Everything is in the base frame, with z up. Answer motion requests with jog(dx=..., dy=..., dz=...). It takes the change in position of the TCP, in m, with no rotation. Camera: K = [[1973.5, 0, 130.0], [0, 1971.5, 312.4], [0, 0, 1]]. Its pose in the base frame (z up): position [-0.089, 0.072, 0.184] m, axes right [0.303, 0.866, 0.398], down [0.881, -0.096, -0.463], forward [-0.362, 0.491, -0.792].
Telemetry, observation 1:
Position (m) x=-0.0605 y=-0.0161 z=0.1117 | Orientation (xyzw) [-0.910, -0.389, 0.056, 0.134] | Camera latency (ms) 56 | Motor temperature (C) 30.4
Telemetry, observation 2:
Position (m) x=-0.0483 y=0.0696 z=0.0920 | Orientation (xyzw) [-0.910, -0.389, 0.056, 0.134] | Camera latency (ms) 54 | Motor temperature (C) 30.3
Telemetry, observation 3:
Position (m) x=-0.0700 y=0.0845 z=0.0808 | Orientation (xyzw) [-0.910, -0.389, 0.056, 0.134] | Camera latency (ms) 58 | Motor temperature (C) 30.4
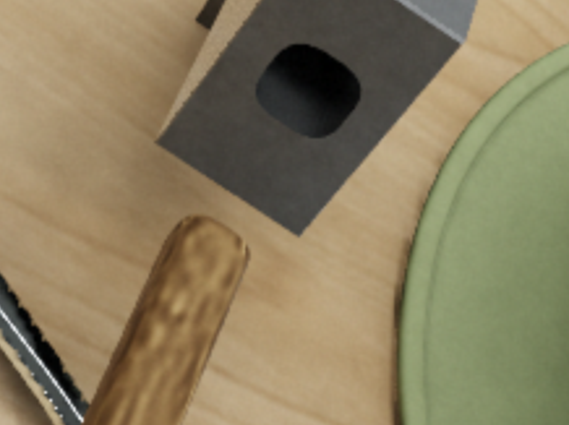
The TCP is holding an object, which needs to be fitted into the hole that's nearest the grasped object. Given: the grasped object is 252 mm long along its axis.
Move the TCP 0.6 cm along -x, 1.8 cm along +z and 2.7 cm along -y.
jog(dx=-0.0060, dy=-0.0270, dz=0.0180)

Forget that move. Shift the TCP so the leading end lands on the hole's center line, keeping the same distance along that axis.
jog(dx=0.0009, dy=0.0023, dz=0.0038)

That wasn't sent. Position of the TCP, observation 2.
x=-0.0483 y=0.0696 z=0.0920
